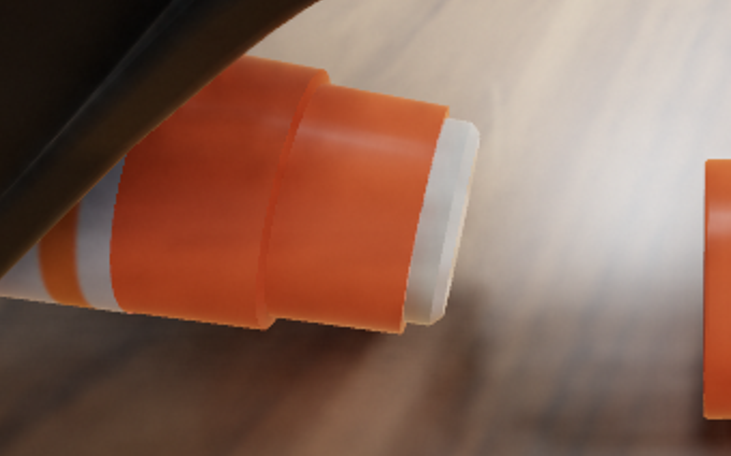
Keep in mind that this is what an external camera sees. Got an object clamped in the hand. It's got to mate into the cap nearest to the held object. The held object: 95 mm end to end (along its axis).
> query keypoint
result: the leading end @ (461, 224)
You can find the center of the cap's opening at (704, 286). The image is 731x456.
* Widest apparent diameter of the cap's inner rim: 236 px
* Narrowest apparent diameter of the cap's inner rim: 1 px
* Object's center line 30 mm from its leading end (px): (139, 171)
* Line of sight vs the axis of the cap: 90°
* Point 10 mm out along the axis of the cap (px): (605, 287)
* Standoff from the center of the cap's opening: 2.48 cm
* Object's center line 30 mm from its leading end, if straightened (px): (157, 225)
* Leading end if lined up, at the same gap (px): (456, 289)
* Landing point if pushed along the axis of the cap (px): (704, 222)
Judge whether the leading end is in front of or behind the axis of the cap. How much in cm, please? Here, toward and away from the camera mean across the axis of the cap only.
Can't tell exactly from this view: probably between 0.80 cm in front and 2.20 cm behind. I'd look again from closer, or from another side.
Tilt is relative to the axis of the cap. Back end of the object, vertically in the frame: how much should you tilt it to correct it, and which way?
9°, down
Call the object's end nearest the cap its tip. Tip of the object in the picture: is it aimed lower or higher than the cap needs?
lower
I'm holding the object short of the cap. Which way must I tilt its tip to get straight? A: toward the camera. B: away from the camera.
A
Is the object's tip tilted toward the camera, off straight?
No.
